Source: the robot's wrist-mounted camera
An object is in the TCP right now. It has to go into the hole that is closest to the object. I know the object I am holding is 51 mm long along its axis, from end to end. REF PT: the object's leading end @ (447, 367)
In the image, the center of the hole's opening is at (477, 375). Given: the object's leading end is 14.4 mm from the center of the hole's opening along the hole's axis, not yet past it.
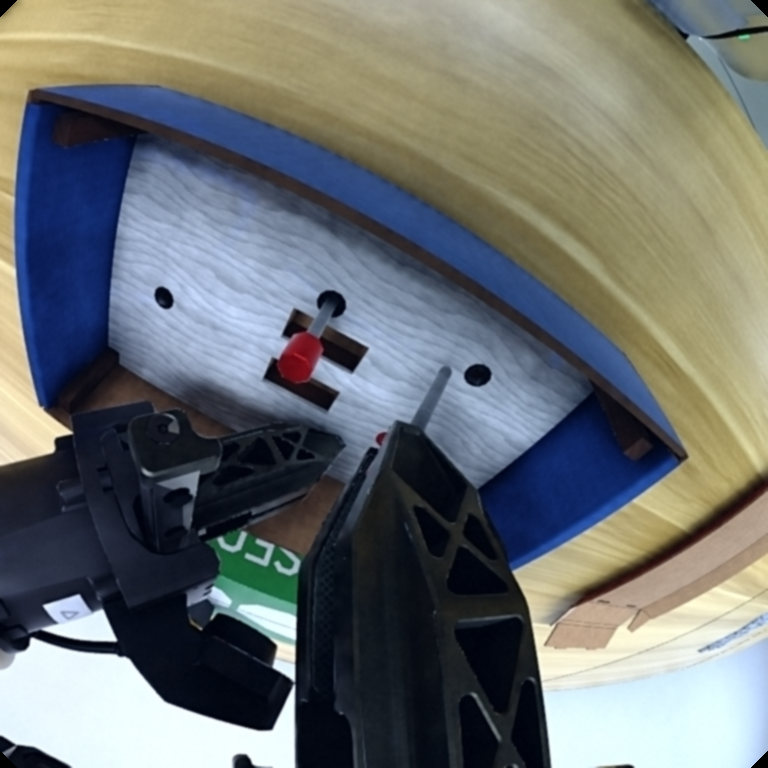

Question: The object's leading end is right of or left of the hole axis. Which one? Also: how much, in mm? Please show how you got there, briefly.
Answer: Leading end at (447, 367), hole at (477, 375)
Gap along the axis ≈ 14.4 mm
Pushed straight in, it lands at (446, 343)
Its miss has a component of 27.6 px left
Scale that way ≈ 2.84 px/mm
Offset = 27.6 / 2.84 = 9.7 mm
Final answer: left, 9.7 mm

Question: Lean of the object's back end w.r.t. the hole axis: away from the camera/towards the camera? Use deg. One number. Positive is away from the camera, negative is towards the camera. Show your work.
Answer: Leading end at (447, 367)
20 mm back along its center line: (430, 402)
If it were straight, that would be at (449, 410)
The difference has a component of 8.2 px towards the camera
At about 2.92 px/mm, that's 8.2 / 2.92 = 2.8 mm
Its back end leans asin(2.8 / 20) = 8° that way, so its leading end points away from the camera
Final answer: -8

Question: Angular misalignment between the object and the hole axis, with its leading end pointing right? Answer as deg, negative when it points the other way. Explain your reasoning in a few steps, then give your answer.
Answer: Leading end at (447, 367)
20 mm back along its center line: (430, 402)
If it were straight, that would be at (449, 410)
The difference has a component of 17.7 px left
At about 3.79 px/mm, that's 17.7 / 3.79 = 4.7 mm
Its back end leans asin(4.7 / 20) = 14° that way, so its leading end points right
Final answer: 14

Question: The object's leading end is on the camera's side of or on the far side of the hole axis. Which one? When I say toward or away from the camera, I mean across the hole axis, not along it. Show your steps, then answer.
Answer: Leading end at (447, 367), hole at (477, 375)
Gap along the axis ≈ 14.4 mm
Pushed straight in, it lands at (446, 343)
Its miss has a component of 34.7 px towards the camera
Scale that way ≈ 2.4 px/mm
Offset = 34.7 / 2.4 = 14.5 mm
Final answer: camera's side

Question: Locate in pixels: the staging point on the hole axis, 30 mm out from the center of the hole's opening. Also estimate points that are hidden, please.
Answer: (485, 434)
